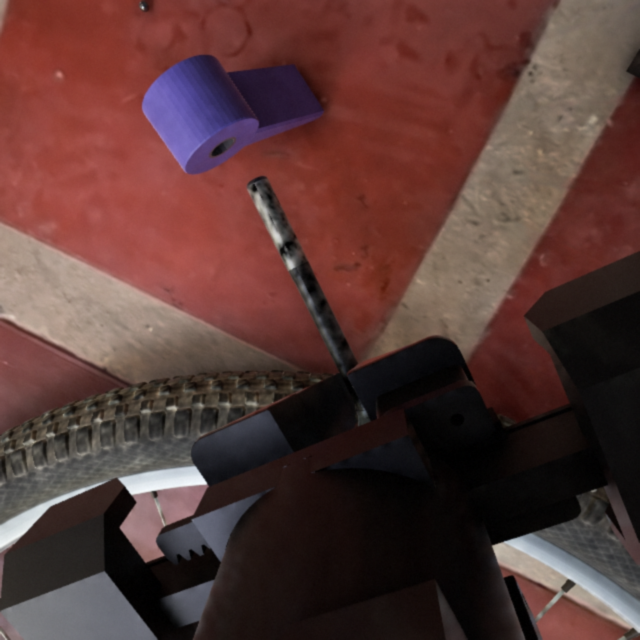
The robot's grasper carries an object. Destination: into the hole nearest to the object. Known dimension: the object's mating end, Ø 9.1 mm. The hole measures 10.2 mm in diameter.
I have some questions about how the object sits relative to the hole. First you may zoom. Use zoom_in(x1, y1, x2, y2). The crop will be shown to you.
zoom_in(190, 100, 360, 270)
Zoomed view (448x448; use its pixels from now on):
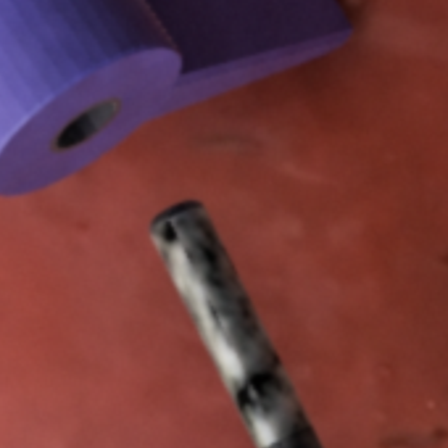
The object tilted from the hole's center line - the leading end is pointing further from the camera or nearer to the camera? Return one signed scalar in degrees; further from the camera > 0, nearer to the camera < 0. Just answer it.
+2
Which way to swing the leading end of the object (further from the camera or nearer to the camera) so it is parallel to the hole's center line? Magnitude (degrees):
Nearer, 2 degrees
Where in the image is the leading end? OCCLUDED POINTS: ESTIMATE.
(173, 211)
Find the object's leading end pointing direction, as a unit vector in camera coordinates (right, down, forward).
[-0.44, -0.89, -0.09]
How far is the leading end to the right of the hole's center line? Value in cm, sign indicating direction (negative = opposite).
+0.34
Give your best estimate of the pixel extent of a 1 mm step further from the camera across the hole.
2.2
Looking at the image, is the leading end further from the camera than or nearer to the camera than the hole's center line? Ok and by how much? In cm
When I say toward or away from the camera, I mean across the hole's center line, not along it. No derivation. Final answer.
Further, 0.35 cm
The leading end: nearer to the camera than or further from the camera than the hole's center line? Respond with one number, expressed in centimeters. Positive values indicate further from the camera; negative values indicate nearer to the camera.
+0.35
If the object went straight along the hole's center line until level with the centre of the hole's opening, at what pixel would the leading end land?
(109, 118)
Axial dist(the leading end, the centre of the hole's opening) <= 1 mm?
No
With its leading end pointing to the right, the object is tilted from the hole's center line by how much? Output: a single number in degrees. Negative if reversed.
+8
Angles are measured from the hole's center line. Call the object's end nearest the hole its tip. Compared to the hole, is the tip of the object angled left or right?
Right.
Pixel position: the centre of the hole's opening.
(86, 125)
